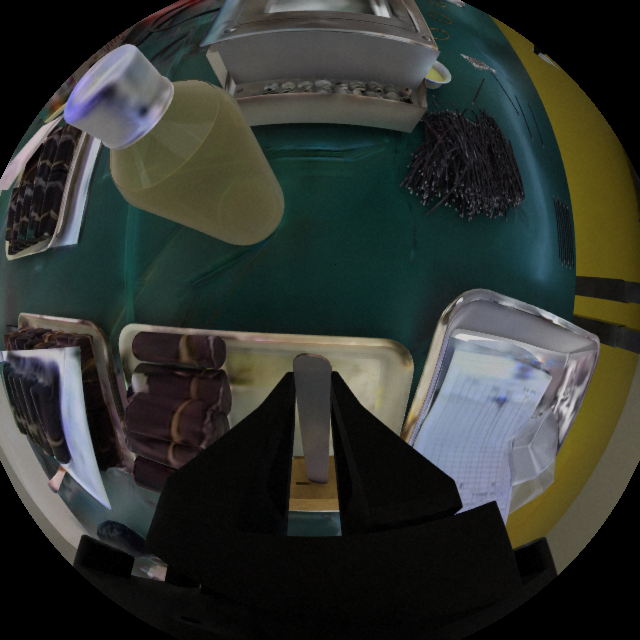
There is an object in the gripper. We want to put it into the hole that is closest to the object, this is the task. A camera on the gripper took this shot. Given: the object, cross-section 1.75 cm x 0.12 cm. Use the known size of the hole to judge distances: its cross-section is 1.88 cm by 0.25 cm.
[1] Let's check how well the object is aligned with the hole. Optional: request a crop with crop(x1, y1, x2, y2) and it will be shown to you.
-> crop(280, 410, 380, 510)
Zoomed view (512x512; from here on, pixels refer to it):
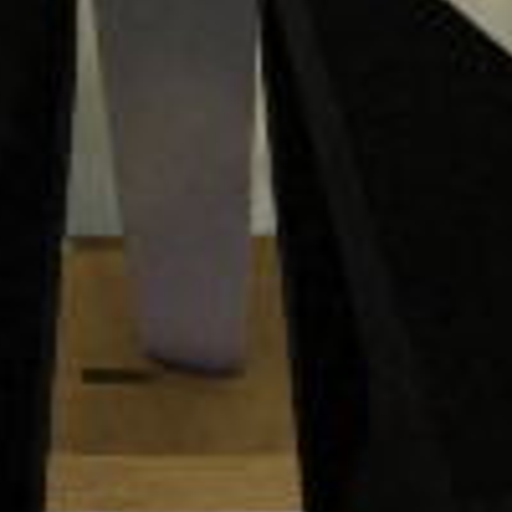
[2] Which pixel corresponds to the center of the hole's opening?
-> (135,376)
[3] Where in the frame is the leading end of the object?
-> (193,373)
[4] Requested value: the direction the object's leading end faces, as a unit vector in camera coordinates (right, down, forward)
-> [0.01, 0.86, 0.52]
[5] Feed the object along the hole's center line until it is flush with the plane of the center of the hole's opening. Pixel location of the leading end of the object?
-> (193,376)
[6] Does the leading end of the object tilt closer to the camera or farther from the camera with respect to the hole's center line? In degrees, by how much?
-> farther, 5.5°
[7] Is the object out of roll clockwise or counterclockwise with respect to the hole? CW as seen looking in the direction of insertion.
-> clockwise
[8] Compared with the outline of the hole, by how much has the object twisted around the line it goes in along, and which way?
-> Clockwise, 12.3°.
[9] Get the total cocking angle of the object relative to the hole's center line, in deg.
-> 5.5°
